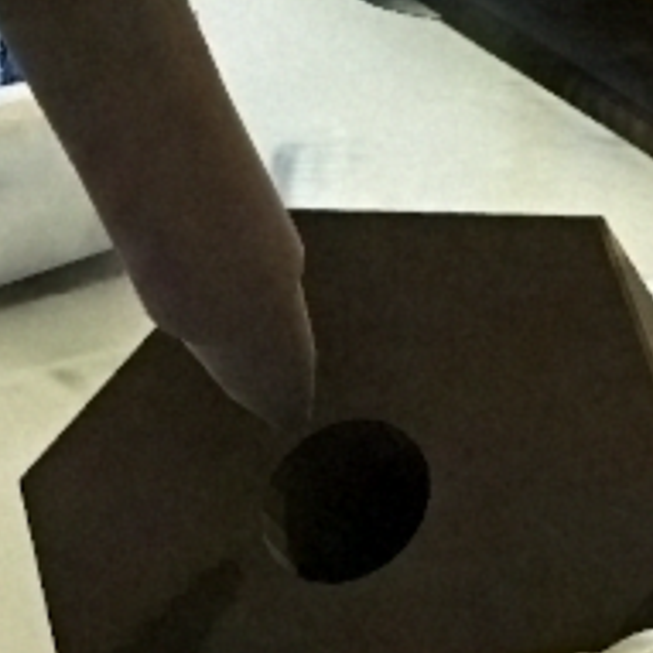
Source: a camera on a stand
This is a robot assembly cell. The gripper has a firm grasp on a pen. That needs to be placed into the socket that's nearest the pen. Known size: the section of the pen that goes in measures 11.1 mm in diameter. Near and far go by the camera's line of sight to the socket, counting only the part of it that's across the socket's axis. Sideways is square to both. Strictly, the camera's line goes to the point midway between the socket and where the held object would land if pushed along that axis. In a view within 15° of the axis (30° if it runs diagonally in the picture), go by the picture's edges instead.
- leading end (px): (293, 416)
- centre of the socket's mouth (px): (344, 500)
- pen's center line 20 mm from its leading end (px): (203, 234)
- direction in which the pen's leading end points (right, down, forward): [0.28, 0.57, 0.77]
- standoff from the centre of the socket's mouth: 5.9 mm
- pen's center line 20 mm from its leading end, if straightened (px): (169, 274)
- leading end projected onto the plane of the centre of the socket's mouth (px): (326, 454)

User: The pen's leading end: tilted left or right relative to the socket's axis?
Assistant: left

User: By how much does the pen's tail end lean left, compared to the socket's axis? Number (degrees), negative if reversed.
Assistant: -10

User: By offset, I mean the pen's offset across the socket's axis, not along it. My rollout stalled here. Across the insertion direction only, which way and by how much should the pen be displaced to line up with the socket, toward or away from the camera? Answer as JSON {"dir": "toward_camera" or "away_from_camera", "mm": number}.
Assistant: {"dir": "toward_camera", "mm": 4.0}

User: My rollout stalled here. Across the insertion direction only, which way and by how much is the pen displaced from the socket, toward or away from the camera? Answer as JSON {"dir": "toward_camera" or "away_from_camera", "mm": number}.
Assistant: {"dir": "away_from_camera", "mm": 4.0}

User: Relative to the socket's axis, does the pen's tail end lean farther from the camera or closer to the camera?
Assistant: farther

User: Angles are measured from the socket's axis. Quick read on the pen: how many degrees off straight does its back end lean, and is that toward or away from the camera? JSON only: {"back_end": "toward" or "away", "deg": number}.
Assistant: {"back_end": "away", "deg": 3}
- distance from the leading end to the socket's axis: 4.2 mm
